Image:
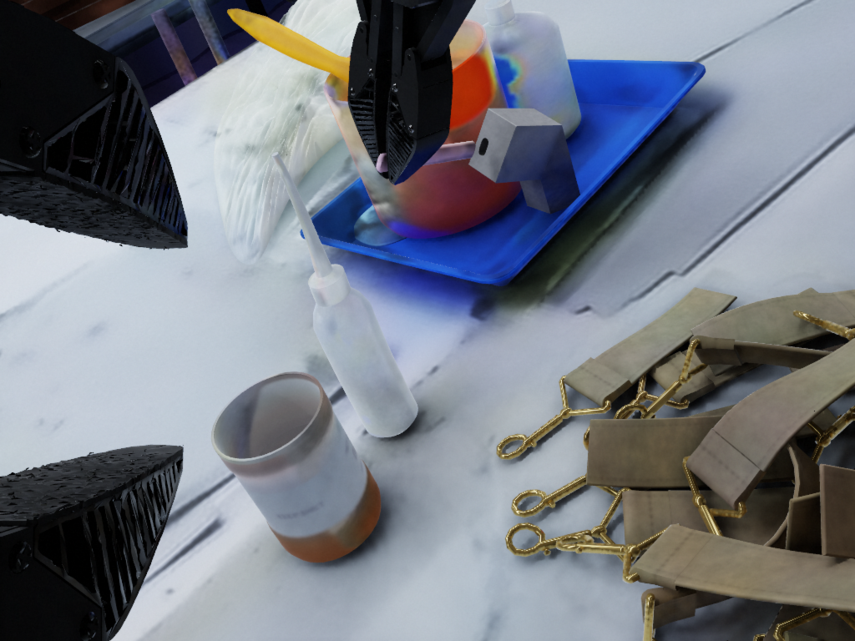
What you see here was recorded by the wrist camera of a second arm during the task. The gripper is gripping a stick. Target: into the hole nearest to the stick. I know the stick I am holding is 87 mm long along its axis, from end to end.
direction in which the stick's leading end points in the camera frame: [0.70, -0.23, 0.67]
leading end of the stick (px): (472, 149)
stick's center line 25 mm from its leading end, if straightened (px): (447, 150)

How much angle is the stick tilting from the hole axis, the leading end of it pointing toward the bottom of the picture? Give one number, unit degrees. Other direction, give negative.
-4

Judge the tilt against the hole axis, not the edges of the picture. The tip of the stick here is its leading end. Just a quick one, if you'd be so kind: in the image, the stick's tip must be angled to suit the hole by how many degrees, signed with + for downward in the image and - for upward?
+4°

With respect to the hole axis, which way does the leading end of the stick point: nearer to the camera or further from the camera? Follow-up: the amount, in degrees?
0°
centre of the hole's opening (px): (483, 146)
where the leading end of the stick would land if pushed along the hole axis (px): (486, 148)
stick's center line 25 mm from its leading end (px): (447, 153)
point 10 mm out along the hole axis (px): (474, 147)

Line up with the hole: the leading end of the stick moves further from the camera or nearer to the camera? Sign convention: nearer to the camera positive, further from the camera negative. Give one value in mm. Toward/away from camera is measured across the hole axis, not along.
-3.0

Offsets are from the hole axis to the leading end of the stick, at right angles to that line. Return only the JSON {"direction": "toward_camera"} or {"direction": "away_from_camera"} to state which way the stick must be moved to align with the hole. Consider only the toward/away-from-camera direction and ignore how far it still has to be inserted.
{"direction": "away_from_camera"}
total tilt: 4°
